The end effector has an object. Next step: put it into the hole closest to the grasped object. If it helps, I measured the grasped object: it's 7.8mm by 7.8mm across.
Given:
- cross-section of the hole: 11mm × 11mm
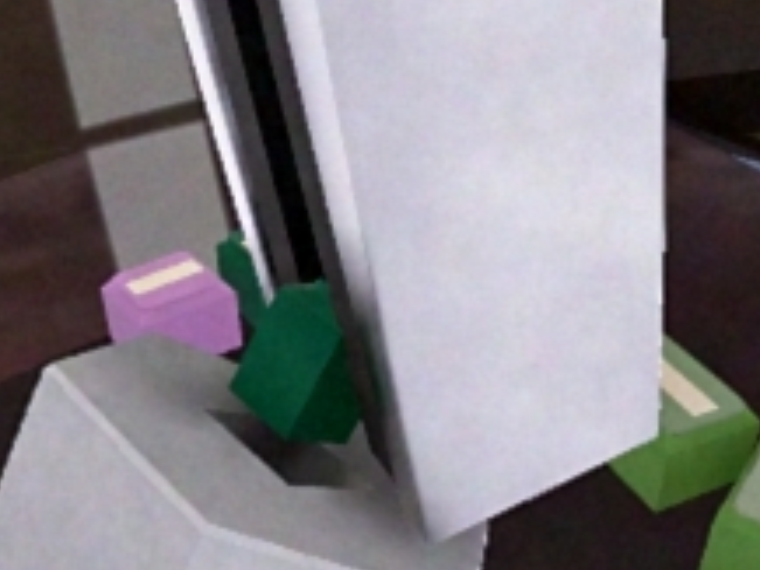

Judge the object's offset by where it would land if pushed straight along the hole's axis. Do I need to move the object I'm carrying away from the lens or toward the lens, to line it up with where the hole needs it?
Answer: I need to move it toward the lens.
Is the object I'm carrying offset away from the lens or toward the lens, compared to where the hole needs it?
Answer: It's offset away from the lens.
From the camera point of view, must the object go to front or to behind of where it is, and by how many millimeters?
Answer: To front, 4 mm
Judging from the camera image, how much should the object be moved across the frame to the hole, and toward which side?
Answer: 2 mm toward the right
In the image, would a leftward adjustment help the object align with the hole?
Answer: No
